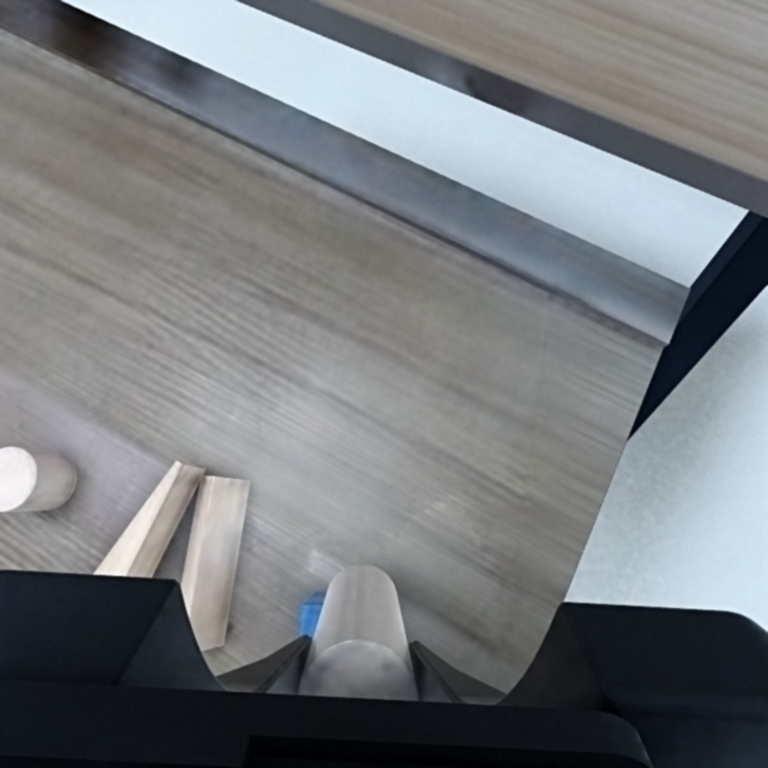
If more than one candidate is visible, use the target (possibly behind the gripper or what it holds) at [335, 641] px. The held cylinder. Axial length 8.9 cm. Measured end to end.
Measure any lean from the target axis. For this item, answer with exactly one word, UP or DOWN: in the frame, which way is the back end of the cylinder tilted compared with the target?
DOWN
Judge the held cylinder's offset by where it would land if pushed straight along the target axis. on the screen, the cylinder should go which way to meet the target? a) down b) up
a
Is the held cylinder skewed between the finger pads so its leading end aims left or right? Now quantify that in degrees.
0 degrees
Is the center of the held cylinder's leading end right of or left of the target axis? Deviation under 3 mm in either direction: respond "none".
right
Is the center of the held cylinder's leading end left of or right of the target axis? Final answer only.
right
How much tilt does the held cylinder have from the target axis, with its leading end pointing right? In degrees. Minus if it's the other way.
-4
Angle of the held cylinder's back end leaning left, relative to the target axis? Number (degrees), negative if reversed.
-4
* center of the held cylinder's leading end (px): [361, 600]
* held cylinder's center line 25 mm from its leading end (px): [360, 620]
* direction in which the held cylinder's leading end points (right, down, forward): [-0.03, 0.14, 0.99]
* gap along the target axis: 4.7 mm
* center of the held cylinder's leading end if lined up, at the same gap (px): [333, 644]
